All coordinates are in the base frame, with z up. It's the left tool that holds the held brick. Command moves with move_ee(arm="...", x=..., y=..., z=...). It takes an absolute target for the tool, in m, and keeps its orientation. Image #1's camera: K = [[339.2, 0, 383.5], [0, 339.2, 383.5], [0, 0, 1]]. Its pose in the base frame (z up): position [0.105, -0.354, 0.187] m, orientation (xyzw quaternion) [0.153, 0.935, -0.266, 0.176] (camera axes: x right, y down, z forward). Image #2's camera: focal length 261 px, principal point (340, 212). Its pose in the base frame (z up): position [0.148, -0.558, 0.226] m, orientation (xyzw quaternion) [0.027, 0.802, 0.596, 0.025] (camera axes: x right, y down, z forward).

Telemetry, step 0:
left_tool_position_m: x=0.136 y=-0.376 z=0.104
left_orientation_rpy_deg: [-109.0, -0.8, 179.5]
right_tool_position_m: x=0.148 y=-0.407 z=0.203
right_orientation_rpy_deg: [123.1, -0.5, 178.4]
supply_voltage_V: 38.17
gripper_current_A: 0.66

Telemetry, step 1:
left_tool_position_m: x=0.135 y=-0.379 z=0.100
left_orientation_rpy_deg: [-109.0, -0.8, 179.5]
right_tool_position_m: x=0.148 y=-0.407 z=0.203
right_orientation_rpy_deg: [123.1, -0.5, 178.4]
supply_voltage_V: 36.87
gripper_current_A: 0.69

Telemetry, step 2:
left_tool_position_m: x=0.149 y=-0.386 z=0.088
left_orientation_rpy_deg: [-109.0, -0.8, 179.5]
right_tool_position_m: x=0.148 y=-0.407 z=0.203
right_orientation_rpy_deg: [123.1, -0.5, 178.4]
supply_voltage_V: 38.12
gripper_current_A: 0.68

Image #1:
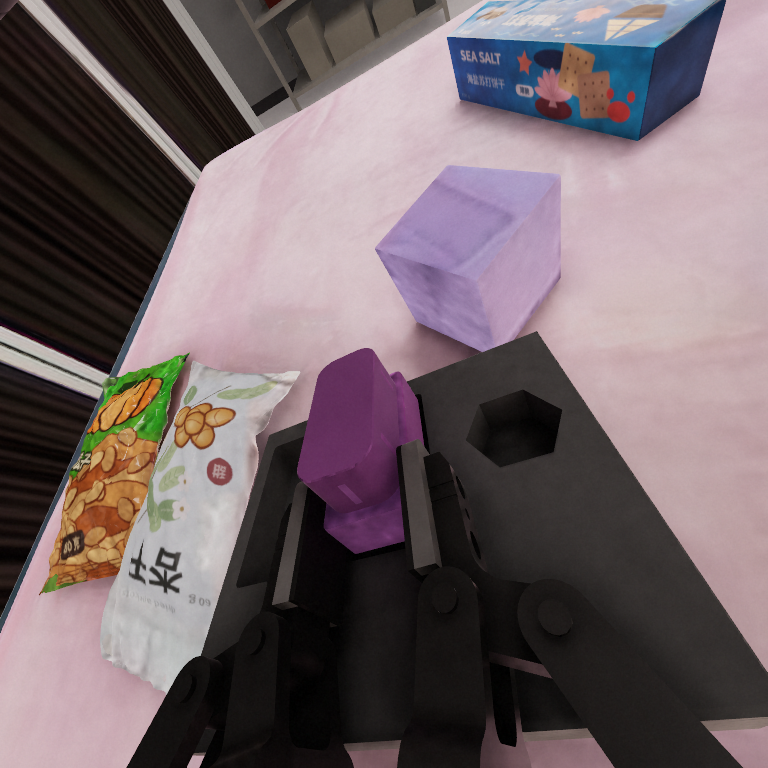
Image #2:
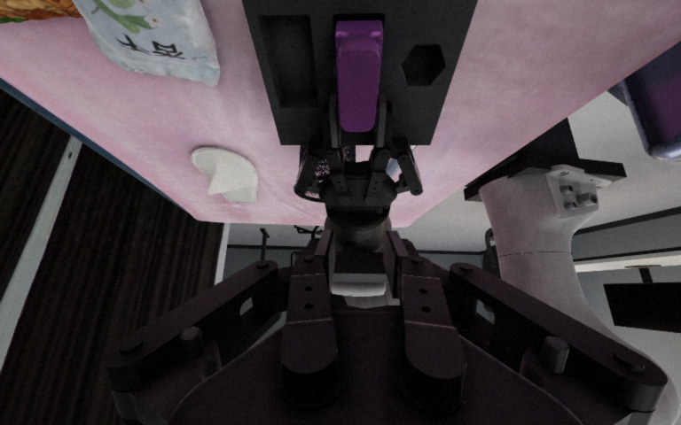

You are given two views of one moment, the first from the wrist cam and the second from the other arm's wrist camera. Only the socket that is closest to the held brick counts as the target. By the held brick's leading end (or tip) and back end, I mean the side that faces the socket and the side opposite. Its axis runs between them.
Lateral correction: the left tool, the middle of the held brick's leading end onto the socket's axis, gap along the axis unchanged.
move_ee(arm="left", x=0.150, y=-0.387, z=0.088)
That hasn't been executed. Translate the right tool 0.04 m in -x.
move_ee(arm="right", x=0.108, y=-0.407, z=0.203)
